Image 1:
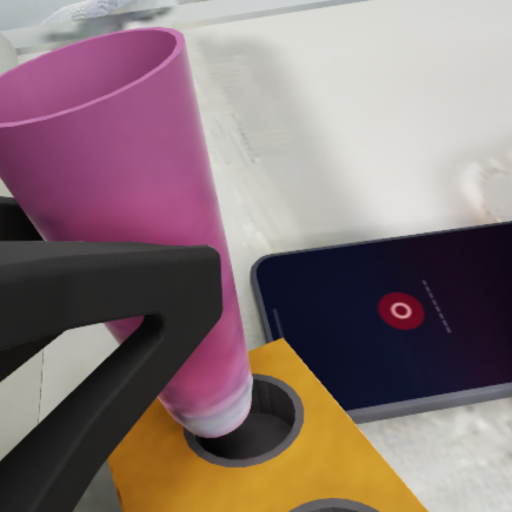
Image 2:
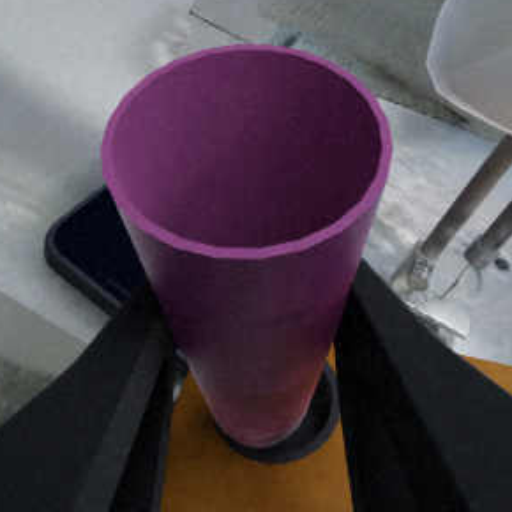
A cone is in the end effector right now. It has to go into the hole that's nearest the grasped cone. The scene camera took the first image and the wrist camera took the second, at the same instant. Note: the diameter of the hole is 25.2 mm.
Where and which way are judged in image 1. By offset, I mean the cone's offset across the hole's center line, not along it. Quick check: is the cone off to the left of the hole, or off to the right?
It's off to the left.
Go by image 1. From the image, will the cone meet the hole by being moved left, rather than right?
No
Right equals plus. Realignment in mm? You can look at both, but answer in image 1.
5.7 mm
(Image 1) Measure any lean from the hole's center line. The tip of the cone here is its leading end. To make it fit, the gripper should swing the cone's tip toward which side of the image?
Left
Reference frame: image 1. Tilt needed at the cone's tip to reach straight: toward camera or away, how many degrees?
Toward, 6°
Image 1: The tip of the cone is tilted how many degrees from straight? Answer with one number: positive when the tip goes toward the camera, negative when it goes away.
-6°
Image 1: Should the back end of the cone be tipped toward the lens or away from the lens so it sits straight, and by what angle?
Away from the lens, 6°
